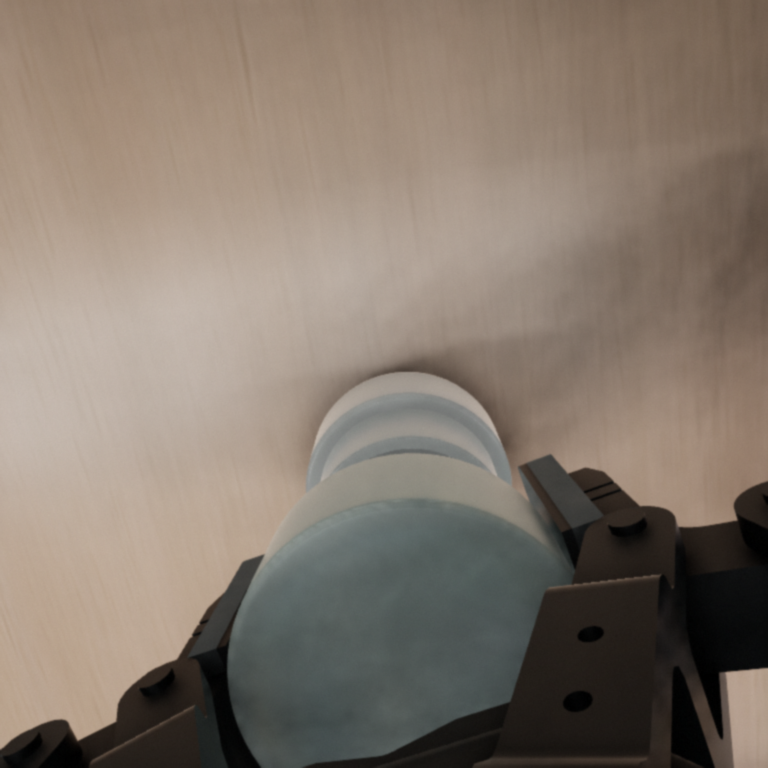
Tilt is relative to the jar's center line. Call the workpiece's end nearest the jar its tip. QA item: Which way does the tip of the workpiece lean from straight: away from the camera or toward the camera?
The tip leans 6.7° away from the camera.
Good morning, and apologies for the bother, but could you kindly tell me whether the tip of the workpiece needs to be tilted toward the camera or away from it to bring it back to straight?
Toward
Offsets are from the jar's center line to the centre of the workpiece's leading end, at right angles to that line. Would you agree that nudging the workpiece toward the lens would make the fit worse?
Yes
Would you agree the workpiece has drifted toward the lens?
Yes
